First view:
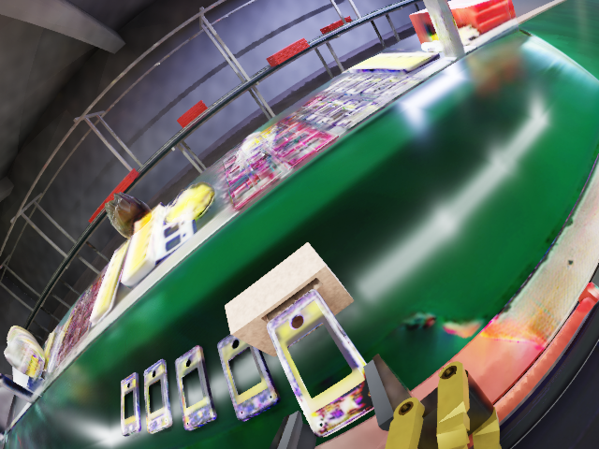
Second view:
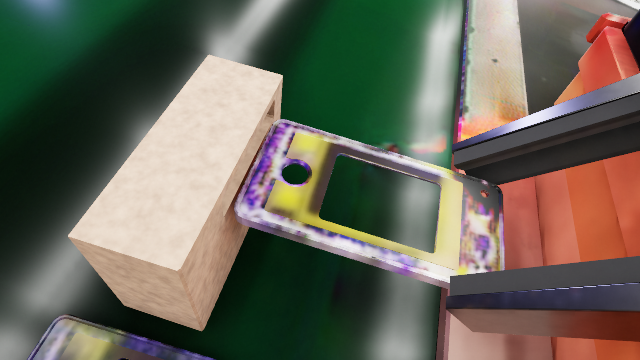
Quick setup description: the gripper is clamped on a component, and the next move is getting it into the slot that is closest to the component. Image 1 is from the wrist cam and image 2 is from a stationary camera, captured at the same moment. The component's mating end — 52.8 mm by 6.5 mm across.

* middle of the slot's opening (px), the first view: (291, 301)
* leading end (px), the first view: (290, 307)
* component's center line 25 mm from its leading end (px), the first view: (302, 330)
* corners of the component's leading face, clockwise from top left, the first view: (266, 323), (312, 287), (316, 291), (270, 325)
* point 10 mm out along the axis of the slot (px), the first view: (296, 310)
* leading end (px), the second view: (254, 164)
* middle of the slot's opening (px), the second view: (251, 153)
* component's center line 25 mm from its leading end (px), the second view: (312, 182)
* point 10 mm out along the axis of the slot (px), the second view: (274, 160)
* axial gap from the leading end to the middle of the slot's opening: 2.9 mm
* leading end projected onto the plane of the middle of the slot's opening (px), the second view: (248, 162)
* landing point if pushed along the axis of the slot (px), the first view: (289, 305)
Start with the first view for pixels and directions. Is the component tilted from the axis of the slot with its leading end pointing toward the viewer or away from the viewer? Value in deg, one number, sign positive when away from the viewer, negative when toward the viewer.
-2
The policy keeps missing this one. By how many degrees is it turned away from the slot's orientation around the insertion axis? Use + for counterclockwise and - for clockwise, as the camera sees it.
2°
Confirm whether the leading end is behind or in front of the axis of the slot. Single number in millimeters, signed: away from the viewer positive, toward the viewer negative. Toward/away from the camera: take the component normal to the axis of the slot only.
2.8
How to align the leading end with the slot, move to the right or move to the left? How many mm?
right, 2.8 mm
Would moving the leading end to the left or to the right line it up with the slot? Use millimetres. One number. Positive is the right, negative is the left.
2.8
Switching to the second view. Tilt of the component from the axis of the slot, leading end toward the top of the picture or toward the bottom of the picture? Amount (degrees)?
up, 1°
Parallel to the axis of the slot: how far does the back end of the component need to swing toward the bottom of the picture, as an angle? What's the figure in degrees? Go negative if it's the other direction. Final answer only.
-1
